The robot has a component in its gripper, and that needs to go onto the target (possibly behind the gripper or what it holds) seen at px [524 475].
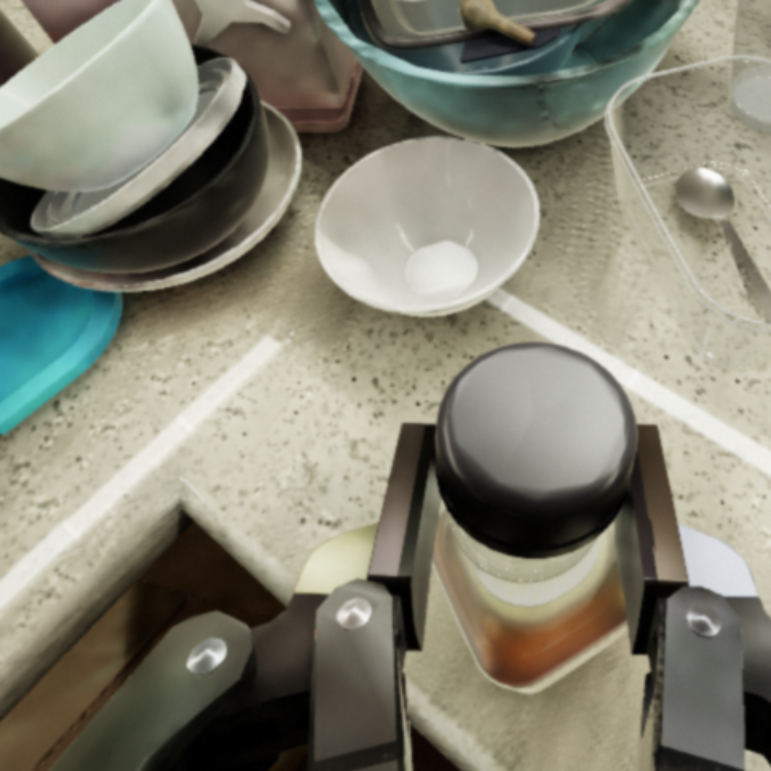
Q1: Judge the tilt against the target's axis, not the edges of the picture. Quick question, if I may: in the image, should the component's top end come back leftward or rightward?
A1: It should come back 6.5° leftward.
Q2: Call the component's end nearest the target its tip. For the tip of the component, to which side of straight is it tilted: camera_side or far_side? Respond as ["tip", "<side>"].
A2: ["tip", "camera_side"]
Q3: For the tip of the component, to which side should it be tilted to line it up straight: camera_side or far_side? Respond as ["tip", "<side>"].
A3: ["tip", "far_side"]
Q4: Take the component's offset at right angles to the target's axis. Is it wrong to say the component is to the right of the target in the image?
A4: No
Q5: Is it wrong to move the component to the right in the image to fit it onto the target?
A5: Yes
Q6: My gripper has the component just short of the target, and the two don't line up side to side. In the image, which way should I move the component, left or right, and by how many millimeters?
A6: Left, 2.2 mm
